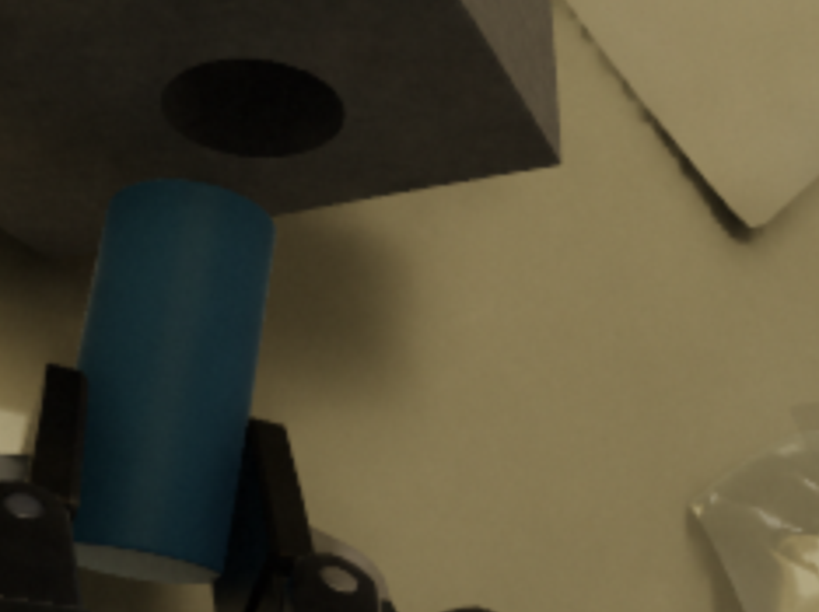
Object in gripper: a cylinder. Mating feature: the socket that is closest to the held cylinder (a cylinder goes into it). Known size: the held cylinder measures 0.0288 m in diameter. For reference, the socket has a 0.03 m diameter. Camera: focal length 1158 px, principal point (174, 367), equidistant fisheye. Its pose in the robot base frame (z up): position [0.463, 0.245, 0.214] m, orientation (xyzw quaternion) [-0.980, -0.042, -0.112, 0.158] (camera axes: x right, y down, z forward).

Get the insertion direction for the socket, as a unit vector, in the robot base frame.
[0.06, 1.00, 0.00]

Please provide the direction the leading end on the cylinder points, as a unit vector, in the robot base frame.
[0.11, 0.99, 0.02]

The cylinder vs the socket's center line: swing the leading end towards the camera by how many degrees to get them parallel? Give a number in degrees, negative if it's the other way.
-0.3

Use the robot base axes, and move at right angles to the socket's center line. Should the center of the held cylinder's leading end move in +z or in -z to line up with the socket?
+z

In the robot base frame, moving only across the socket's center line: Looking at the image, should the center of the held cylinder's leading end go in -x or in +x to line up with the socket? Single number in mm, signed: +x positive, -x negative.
+4.7

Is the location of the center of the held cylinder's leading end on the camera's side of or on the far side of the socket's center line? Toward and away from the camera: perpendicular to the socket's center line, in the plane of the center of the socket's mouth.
Far side

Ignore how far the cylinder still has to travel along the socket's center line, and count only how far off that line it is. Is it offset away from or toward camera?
Away
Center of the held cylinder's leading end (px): (192, 219)
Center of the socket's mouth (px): (252, 111)
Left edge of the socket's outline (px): (160, 102)
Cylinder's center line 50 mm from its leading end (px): (142, 508)
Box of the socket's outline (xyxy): [161, 58, 345, 157]
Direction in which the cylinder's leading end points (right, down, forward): [0.16, -0.93, 0.32]
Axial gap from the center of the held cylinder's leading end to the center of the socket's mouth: 13.5 mm
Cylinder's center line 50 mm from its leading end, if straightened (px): (159, 510)
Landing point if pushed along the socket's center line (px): (199, 150)
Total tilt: 3.1°
